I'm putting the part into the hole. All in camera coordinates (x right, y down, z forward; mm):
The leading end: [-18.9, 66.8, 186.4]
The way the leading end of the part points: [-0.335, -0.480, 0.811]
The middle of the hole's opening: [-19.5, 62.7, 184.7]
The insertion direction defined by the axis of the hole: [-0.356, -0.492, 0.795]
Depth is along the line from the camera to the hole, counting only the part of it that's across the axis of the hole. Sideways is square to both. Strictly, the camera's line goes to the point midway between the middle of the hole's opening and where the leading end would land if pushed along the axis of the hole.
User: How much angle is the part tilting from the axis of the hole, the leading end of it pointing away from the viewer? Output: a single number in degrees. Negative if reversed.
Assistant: 1
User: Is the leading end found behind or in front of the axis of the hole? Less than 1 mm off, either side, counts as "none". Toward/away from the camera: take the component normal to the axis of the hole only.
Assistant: behind
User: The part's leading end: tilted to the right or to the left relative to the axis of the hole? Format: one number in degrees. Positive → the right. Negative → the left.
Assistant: 1
